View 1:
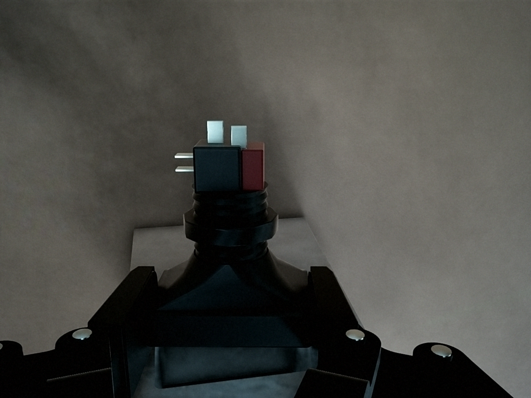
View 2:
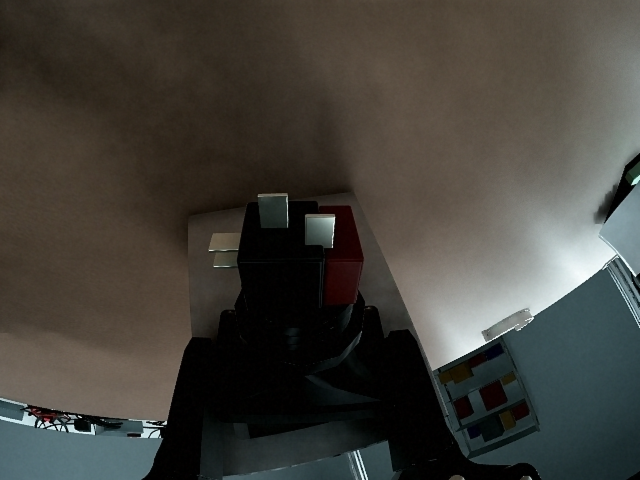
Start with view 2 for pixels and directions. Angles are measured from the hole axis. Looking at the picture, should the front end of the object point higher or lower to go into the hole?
higher
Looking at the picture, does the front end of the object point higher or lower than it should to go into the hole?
lower
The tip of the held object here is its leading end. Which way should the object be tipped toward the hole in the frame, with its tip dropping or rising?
rising
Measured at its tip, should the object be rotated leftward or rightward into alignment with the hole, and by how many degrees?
Leftward, 2°
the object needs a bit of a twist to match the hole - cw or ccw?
ccw
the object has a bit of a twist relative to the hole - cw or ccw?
cw
